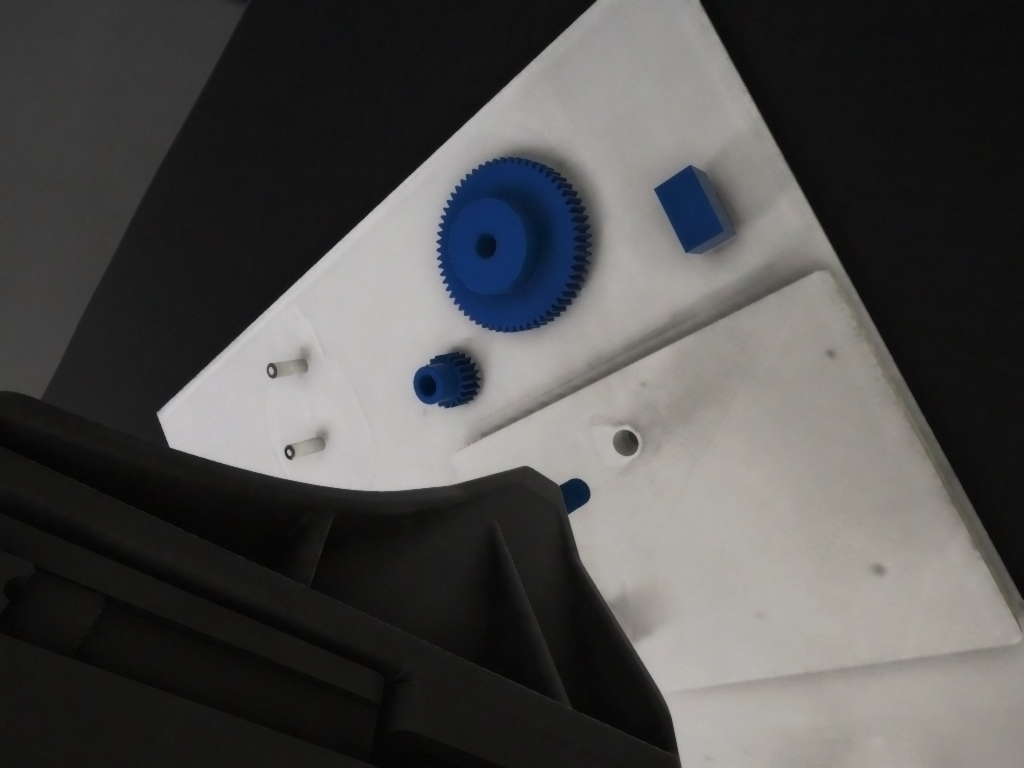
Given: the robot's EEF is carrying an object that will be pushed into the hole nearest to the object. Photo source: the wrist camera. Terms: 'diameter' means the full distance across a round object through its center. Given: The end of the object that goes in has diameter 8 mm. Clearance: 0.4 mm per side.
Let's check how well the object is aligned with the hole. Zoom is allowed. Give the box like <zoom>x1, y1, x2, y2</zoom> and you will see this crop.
<zoom>520, 400, 650, 530</zoom>
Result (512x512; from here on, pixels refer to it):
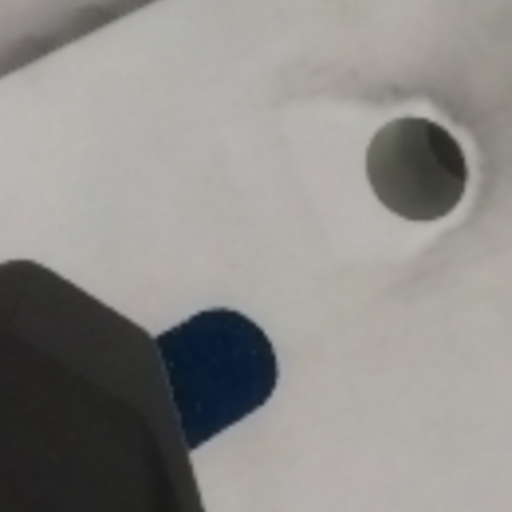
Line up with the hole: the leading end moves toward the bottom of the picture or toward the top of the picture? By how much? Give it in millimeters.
Up, 7.1 mm
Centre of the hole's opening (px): [415, 169]
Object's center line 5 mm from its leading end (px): [196, 379]
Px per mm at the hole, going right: 11.3
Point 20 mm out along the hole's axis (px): [315, 229]
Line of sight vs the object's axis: 34°
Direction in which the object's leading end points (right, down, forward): [0.57, -0.14, 0.81]
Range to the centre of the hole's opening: 20.4 cm
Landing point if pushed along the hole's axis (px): [399, 247]
